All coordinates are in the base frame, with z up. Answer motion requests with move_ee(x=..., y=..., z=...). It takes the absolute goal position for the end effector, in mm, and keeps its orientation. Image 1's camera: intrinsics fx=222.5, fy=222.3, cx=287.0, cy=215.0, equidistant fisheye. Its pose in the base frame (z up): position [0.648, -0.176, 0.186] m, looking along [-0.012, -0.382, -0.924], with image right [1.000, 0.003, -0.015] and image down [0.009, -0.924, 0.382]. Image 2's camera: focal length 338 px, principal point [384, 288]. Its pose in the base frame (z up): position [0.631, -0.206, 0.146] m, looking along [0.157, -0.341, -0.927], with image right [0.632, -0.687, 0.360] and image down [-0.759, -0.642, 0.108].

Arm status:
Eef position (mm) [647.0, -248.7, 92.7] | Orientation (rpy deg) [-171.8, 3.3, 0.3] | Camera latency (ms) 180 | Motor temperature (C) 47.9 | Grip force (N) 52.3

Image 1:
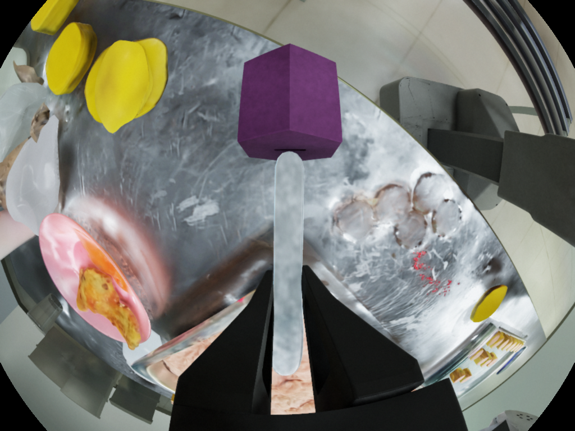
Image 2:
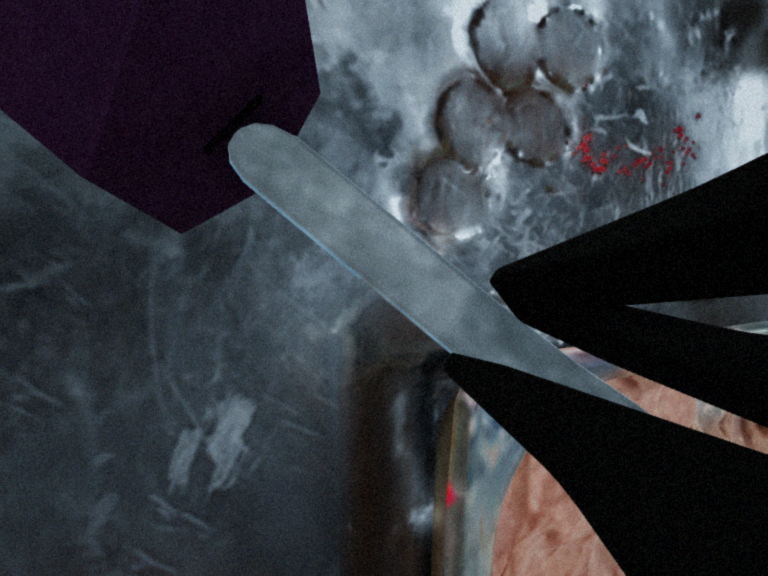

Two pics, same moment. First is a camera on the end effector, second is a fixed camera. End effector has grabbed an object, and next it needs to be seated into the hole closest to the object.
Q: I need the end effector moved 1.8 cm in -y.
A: move_ee(x=647.0, y=-266.7, z=92.7)

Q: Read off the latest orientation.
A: [-171.8, 3.3, 0.3]
